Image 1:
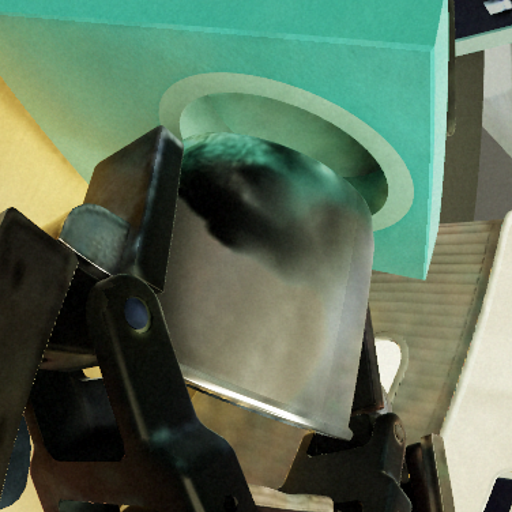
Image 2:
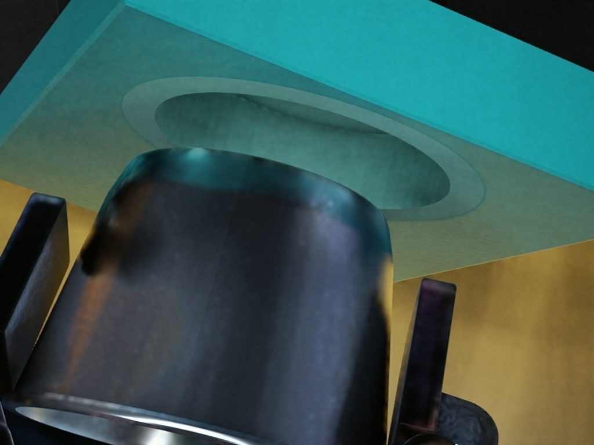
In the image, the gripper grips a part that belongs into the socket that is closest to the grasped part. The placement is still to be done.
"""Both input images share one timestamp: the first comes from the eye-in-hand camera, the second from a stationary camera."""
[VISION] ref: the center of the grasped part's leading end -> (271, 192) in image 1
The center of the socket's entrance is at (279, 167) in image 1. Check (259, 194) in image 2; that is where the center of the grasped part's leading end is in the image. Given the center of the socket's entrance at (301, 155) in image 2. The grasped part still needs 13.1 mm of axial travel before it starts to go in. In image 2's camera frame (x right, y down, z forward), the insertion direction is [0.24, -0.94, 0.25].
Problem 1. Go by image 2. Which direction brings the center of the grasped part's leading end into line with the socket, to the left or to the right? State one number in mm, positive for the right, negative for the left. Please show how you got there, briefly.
Leading end at (259, 194), socket at (301, 155)
Gap along the axis ≈ 13.1 mm
Pushed straight in, it lands at (274, 138)
Its miss has a component of 30.5 px to the left
Scale that way ≈ 4.58 px/mm
Offset = 30.5 / 4.58 = 6.7 mm
So: 6.7
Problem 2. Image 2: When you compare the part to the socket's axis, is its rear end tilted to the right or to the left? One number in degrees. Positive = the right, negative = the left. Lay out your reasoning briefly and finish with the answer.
Leading end at (259, 194)
50 mm back along its center line: (202, 424)
If it were straight, that would be at (197, 423)
The difference has a component of 5.3 px to the right
At about 4.92 px/mm, that's 5.3 / 4.92 = 1.1 mm
Its rear end leans asin(1.1 / 50) = 1° that way, so its leading end points to the left
So: 1
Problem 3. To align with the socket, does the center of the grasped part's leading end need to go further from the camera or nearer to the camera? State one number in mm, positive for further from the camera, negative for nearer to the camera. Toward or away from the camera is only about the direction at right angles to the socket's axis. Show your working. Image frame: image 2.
Image 2: leading end at (259, 194), socket at (301, 155)
Image 1: leading end at (271, 192), socket at (279, 167)
Let g be the gap along the axis, d the offset away from image 2's camera, and s the offset to the right in image 2
s ≈ -6.7 mm
In image 2 it looks 10.4 mm out along the axis: 0.96 g + 0.29 d = 10.4
In image 1 it looks 0.7 mm across the axis (right is positive): -0.73 d + 0.68 s = 0.7
Solving: g = 13.0 mm, d = -7.2 mm
So: 7.2
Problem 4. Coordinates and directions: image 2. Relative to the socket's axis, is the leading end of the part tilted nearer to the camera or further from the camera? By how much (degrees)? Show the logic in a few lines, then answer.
If it were straight, the part would be seen about 75° from end-on
It's seen about 74° from end-on
Its rear end leans 75 - 74 = 1° nearer to the camera, so its leading end points further from the camera
So: Further, 1 deg
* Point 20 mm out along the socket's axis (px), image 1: (253, 224)
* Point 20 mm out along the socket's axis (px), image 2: (279, 240)
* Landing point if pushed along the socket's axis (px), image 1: (287, 154)
